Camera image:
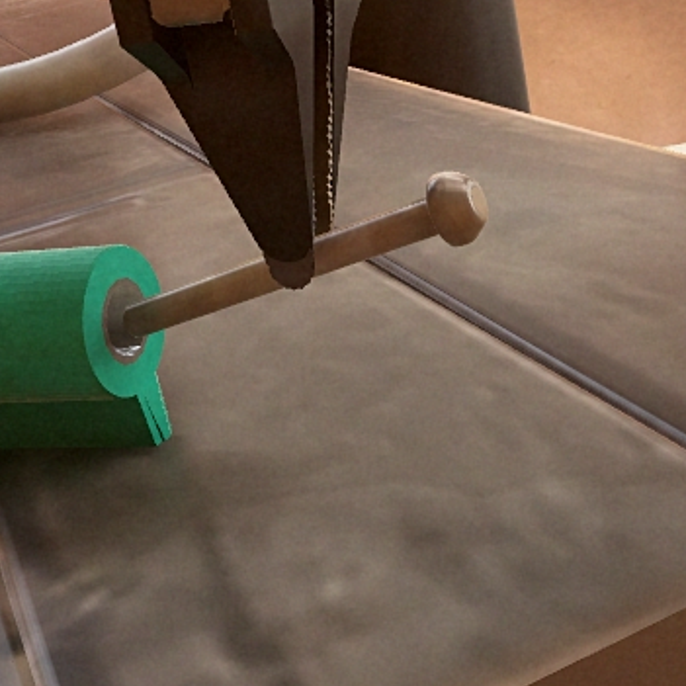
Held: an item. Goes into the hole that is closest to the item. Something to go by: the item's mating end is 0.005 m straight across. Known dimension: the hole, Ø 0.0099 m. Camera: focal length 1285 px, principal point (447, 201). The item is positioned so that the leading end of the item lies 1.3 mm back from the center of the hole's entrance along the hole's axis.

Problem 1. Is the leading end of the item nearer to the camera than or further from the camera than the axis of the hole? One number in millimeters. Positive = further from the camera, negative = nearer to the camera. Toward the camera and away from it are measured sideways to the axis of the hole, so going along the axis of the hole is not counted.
-0.3

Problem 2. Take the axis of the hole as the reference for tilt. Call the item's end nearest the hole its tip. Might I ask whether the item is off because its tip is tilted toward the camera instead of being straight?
No

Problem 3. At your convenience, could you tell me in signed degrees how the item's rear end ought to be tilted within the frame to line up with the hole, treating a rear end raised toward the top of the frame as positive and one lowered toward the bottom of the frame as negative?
-13°
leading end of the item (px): (133, 321)
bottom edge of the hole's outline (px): (127, 357)
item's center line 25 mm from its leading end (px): (281, 269)
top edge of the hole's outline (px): (125, 285)
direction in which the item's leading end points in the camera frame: [-0.87, 0.31, 0.38]
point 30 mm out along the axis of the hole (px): (325, 310)
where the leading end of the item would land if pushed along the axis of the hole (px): (125, 321)
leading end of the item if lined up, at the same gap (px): (134, 320)
